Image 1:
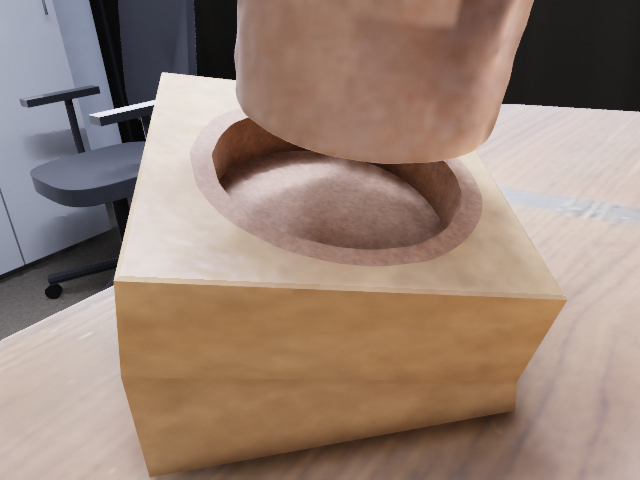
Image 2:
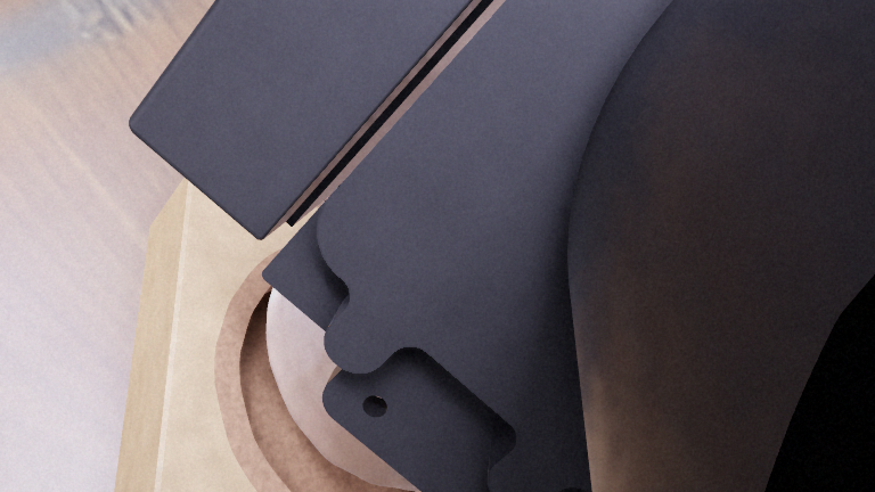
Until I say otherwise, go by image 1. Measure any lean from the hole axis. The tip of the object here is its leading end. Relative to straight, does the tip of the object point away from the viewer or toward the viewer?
toward
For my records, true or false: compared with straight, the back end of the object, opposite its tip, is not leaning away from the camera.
False
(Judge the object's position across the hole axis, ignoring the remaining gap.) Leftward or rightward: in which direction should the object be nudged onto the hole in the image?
Leftward
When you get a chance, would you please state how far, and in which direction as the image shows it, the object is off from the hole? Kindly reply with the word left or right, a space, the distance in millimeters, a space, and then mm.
right 3 mm
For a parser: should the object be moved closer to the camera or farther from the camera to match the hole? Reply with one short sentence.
It should be moved closer to the camera.
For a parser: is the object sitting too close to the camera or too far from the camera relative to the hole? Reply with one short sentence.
It is too far from the camera.
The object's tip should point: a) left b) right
a
